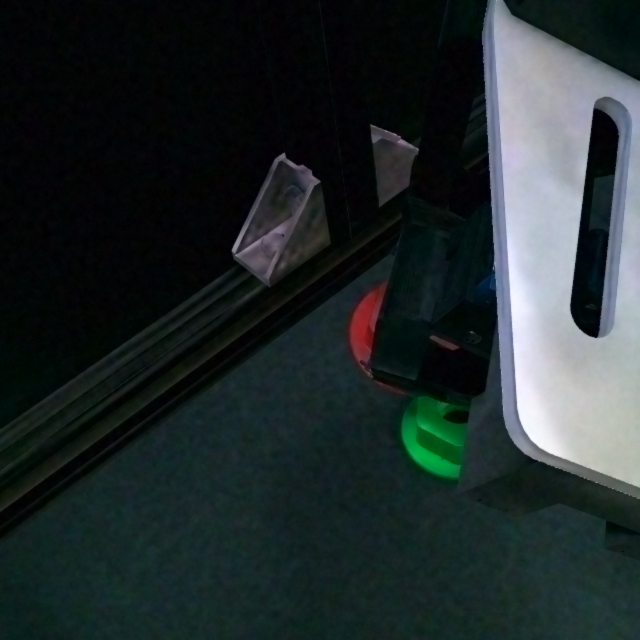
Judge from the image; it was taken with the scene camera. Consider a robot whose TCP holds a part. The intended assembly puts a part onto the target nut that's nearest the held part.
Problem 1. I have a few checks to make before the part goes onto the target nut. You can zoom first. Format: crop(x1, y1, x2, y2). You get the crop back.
crop(280, 250, 530, 500)
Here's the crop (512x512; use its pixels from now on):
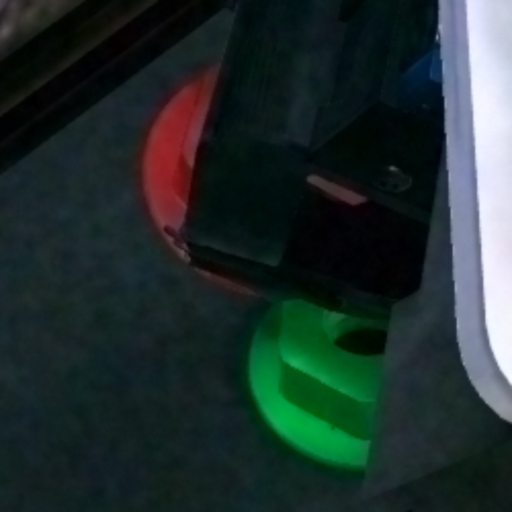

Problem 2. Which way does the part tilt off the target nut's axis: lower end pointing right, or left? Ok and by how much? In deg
Left, 9°

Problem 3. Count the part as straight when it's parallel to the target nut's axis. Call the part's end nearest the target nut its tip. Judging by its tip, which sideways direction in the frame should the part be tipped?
Right

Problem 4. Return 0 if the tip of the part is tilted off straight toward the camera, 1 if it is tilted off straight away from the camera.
1

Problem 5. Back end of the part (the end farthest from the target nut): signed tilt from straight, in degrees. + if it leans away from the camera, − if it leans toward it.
-12°

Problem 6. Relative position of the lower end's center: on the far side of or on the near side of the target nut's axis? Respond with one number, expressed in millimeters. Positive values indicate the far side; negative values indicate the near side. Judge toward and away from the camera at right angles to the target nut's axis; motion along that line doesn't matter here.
+6.2
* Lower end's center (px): (272, 179)
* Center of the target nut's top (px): (367, 317)
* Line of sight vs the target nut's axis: 35°
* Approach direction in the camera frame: [0.12, 0.65, 0.75]
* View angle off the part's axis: 28°
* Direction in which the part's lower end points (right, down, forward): [-0.03, 0.47, 0.88]
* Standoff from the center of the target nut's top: 23.1 mm
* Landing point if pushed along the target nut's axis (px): (280, 283)
